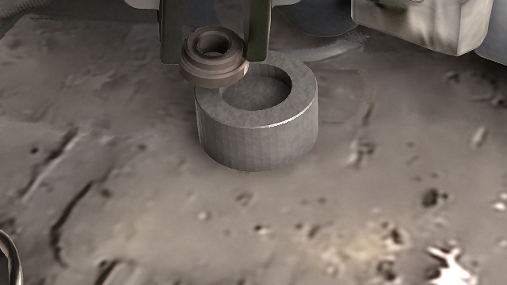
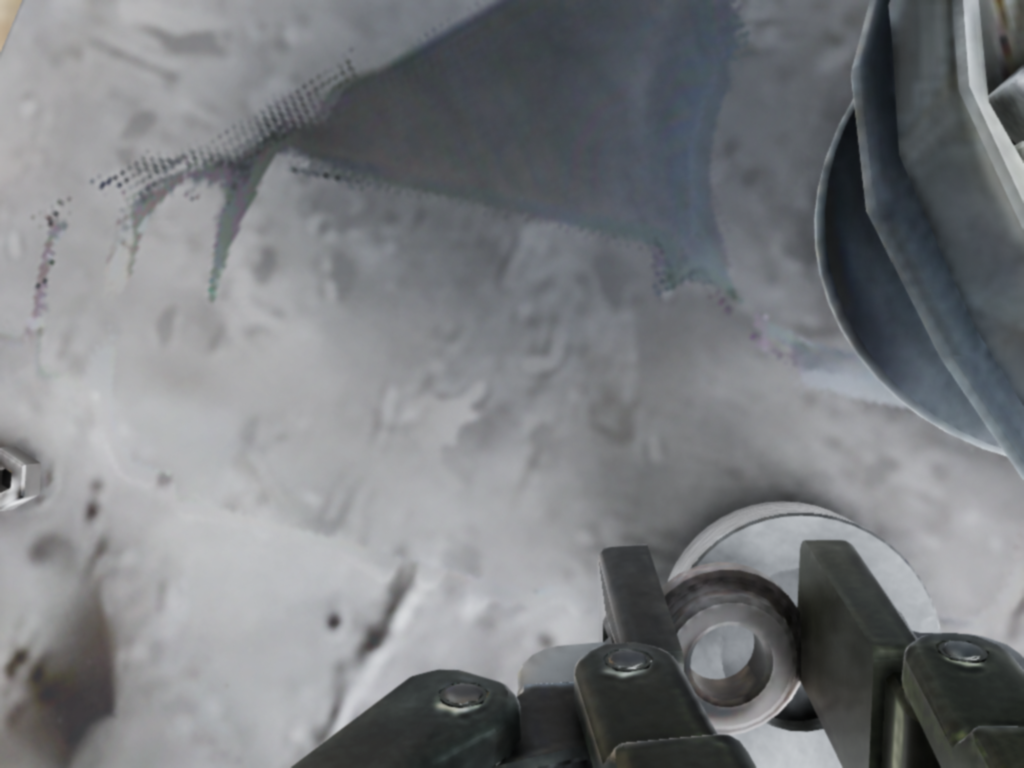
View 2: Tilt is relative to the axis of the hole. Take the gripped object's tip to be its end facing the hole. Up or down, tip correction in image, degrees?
Down 6°
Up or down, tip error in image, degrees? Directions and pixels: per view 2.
Up 6°
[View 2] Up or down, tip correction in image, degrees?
Down 6°
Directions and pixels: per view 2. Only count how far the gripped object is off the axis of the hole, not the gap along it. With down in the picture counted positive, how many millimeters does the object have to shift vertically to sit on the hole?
2.9 mm
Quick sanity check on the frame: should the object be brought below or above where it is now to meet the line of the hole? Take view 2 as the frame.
Below
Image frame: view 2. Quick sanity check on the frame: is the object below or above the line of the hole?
Above
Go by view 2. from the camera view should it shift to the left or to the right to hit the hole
to the right
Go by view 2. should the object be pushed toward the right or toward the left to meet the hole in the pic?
toward the right
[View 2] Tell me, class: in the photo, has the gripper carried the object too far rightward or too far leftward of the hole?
It has carried it too far leftward.
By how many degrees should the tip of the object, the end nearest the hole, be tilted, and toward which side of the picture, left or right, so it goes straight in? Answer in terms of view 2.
5° to the right
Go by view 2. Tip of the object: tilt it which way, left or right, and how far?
5° to the right
